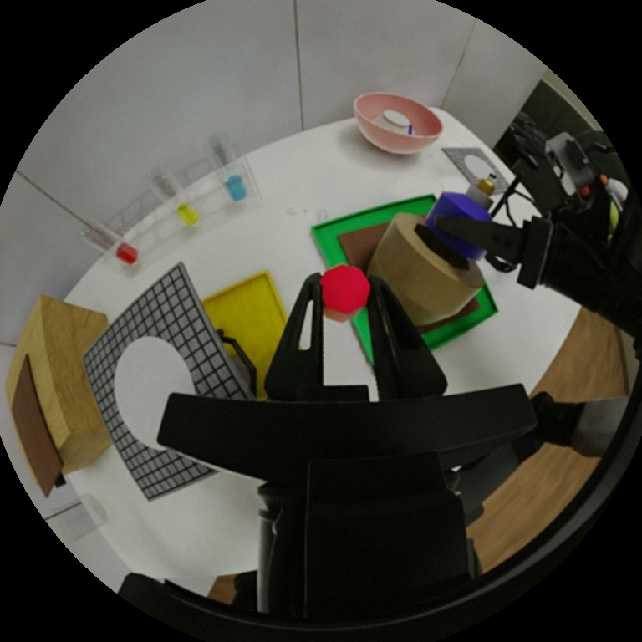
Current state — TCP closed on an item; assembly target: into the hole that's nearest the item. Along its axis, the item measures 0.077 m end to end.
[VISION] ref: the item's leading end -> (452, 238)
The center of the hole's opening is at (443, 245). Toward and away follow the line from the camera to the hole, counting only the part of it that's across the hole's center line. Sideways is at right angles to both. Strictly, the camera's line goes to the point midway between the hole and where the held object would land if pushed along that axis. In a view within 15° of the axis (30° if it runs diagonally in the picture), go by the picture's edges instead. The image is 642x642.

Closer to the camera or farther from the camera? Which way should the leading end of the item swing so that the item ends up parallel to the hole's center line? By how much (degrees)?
0 degrees

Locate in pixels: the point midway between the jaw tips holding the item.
(451, 221)

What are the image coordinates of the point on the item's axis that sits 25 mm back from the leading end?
(466, 218)

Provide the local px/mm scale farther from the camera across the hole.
0.3

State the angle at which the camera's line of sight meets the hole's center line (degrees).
73

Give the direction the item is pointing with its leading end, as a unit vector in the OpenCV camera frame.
[-0.28, 0.61, 0.74]

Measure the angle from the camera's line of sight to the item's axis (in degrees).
76

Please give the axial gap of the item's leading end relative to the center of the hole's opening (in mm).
10.6

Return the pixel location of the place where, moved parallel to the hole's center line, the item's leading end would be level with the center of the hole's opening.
(447, 246)
